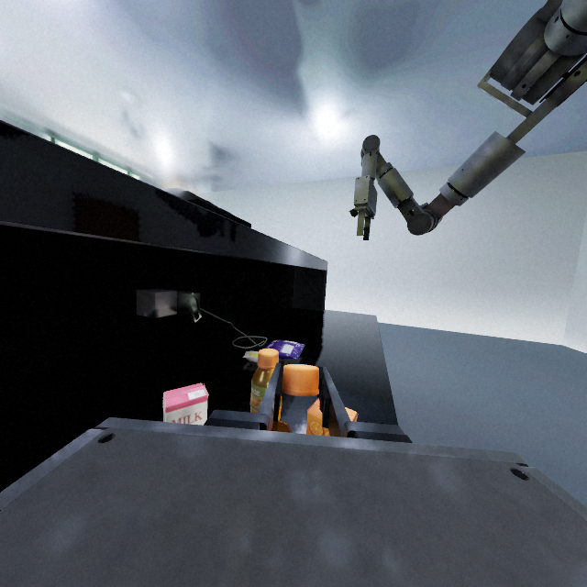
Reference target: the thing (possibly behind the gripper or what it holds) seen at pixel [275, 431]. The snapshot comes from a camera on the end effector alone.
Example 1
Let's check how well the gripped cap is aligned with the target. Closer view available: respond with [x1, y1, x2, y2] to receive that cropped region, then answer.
[240, 320, 390, 470]
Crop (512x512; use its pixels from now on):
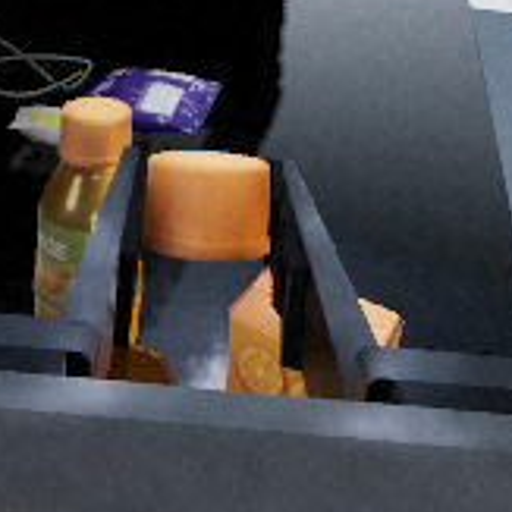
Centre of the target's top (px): [120, 382]
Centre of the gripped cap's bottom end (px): [205, 243]
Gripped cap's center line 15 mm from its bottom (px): [208, 176]
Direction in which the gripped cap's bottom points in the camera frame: [-0.05, 0.98, -0.21]
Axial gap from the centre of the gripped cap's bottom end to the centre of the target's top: 23.0 mm
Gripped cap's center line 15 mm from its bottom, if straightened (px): [209, 182]
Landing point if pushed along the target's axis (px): [199, 333]

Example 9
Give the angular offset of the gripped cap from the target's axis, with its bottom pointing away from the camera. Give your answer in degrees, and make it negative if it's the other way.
-18

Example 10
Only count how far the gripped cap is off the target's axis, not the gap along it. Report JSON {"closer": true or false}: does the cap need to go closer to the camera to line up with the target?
{"closer": true}

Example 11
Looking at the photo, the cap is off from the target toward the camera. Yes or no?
No
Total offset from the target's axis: 24.2 mm
